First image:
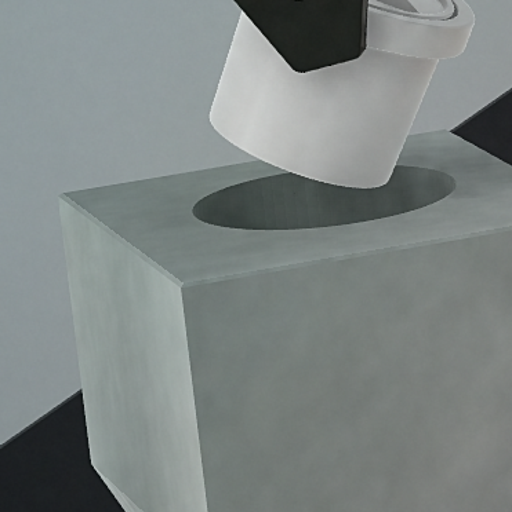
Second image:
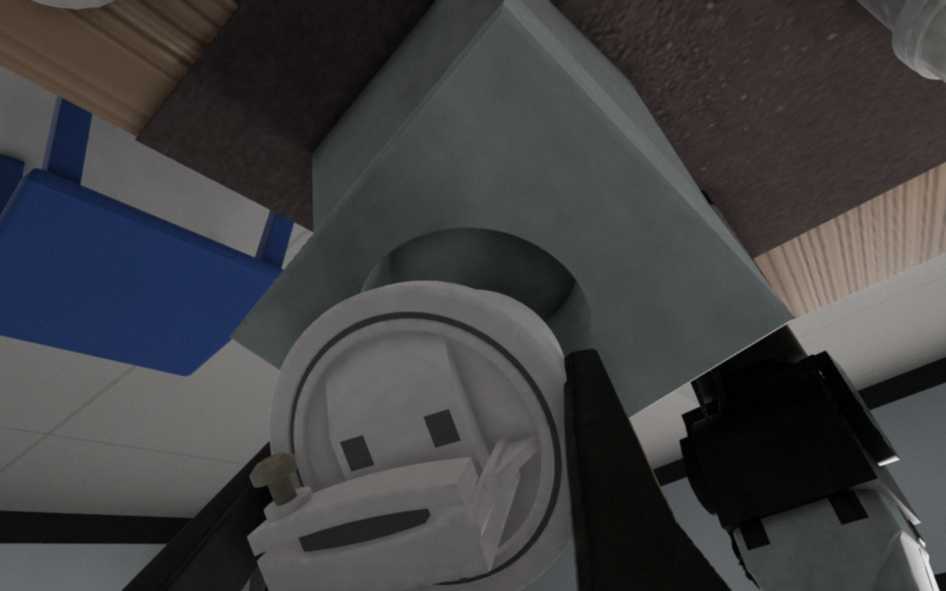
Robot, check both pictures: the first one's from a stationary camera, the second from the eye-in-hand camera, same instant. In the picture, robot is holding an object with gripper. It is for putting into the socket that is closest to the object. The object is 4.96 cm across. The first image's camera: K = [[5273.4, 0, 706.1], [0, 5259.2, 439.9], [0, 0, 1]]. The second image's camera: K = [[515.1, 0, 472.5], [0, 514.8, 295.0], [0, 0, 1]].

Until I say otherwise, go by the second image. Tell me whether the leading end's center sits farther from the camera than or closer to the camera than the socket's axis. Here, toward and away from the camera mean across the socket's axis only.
Farther
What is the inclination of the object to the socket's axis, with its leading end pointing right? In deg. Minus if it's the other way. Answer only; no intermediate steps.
12
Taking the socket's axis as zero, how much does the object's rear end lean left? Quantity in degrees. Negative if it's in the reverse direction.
12
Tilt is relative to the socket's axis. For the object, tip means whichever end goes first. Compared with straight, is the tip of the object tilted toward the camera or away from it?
The tip is tilted 23° away from the camera.
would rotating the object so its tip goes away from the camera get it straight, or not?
no
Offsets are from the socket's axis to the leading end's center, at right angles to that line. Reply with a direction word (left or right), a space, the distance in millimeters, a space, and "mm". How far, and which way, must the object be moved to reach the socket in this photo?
left 2 mm
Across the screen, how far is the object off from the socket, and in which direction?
2 mm to the right
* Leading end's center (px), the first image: [299, 147]
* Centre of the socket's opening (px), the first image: [324, 196]
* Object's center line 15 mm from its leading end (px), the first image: [323, 81]
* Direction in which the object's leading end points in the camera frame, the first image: [-0.35, 0.89, 0.30]
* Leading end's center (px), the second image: [477, 378]
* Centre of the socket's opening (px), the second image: [472, 335]
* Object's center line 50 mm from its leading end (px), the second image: [384, 492]
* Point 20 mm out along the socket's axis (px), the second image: [463, 395]
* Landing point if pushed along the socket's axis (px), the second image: [481, 347]
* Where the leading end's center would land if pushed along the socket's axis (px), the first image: [304, 198]
